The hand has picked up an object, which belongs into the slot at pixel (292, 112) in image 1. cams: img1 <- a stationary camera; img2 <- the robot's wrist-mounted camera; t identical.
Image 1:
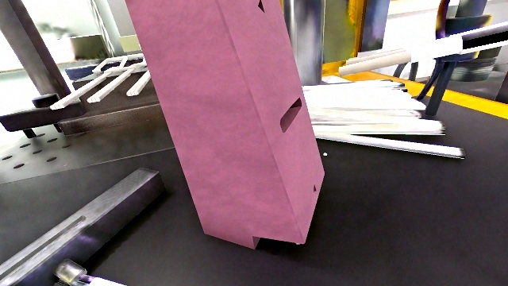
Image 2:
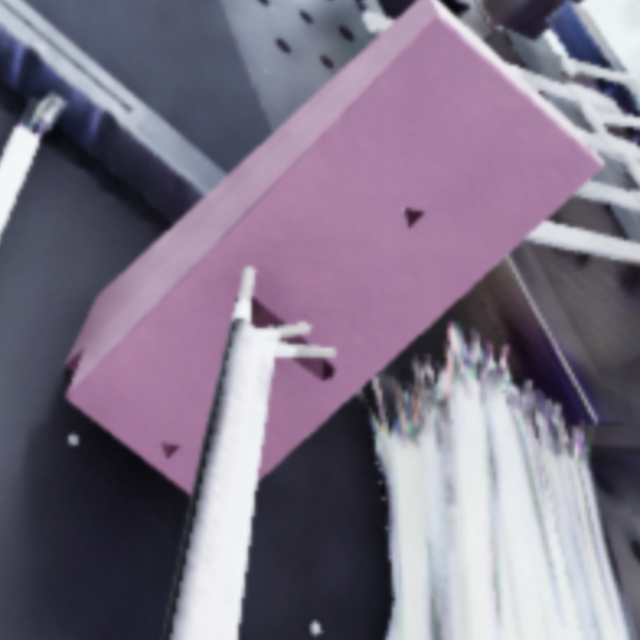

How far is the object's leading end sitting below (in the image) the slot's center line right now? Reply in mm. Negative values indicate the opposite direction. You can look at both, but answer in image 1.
-10.1

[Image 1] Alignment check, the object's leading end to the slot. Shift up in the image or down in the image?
down

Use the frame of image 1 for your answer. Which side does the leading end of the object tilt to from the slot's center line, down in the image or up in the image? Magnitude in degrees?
up, 2°

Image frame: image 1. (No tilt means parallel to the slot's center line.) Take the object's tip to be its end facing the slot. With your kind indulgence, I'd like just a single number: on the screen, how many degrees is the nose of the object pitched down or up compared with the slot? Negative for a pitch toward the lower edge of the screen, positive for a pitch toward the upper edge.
+2°

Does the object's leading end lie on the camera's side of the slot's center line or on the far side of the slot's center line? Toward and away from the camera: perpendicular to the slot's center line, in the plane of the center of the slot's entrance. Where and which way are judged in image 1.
camera's side

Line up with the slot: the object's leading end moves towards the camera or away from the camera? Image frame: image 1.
away

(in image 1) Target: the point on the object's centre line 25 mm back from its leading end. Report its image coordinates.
(479, 34)

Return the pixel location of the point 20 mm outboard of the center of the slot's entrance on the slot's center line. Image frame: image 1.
(350, 102)

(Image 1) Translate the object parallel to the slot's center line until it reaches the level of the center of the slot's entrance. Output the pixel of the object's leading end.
(272, 86)

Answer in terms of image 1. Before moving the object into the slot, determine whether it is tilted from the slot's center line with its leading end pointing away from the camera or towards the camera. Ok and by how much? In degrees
towards, 1°

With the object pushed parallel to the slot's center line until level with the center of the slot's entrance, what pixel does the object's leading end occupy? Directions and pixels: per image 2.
(292, 263)

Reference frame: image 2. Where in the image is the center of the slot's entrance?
(284, 338)

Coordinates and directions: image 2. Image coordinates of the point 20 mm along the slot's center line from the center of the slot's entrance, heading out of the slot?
(282, 390)

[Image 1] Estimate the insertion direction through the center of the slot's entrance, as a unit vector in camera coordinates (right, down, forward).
[-0.84, 0.10, 0.53]

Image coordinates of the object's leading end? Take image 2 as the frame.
(290, 313)

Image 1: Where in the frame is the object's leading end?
(344, 66)

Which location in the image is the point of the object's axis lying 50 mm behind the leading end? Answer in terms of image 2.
(276, 491)

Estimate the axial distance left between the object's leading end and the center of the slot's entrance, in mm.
21.3 mm
